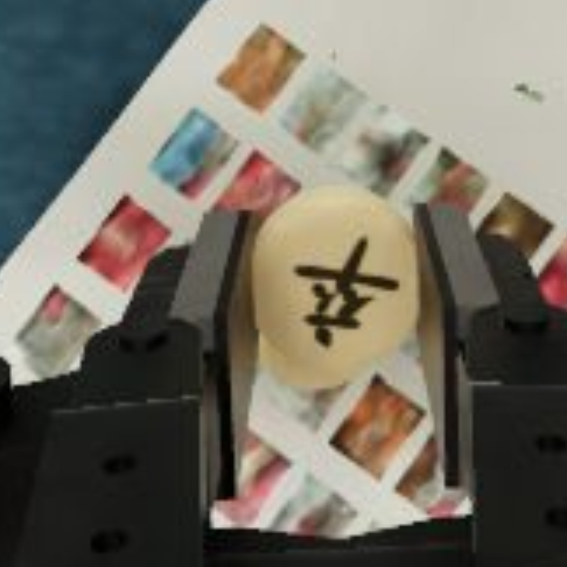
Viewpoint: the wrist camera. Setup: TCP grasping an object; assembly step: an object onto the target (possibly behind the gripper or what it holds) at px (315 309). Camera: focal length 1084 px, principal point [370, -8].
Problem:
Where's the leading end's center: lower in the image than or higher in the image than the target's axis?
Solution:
Higher
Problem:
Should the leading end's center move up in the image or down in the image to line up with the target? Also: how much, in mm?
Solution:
Down, 8.2 mm
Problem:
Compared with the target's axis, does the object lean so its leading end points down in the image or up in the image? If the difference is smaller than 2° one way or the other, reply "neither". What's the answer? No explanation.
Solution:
Up
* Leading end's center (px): [335, 264]
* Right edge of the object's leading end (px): [420, 263]
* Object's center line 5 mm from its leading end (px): [335, 277]
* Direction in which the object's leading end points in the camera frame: [-0.04, -0.13, 0.99]
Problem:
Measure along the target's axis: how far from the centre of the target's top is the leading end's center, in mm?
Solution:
Hard to tell when looking along the axis: roughly 7 to 26 mm. A side view would settle it.
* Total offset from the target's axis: 8.9 mm
